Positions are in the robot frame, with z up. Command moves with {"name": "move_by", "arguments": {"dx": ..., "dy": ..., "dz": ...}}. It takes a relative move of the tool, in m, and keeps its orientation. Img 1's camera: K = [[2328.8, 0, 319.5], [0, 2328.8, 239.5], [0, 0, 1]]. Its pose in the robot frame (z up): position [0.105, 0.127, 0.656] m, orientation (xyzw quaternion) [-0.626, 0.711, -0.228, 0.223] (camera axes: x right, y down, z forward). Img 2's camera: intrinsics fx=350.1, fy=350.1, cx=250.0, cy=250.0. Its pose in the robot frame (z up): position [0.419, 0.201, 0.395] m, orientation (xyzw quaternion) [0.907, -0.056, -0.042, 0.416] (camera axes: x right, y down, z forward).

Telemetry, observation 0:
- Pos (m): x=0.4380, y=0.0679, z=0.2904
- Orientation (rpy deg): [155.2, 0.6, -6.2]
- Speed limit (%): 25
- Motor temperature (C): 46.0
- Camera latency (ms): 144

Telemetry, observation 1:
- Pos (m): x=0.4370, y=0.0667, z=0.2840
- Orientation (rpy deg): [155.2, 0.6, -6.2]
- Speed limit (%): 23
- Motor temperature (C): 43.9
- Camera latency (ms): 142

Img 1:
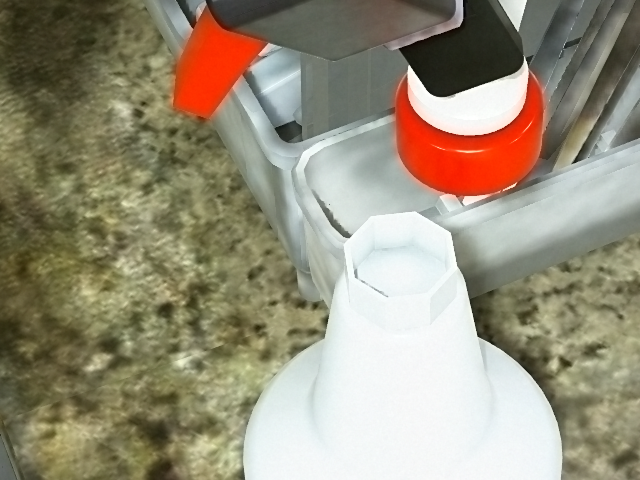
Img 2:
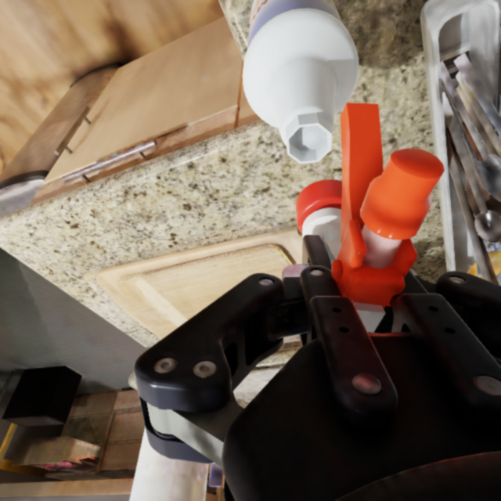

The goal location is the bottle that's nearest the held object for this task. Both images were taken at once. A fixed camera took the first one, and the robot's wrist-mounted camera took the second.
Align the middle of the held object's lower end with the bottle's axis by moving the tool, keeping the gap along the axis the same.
{"name": "move_by", "arguments": {"dx": -0.0062, "dy": 0.0167, "dz": 0.0000}}
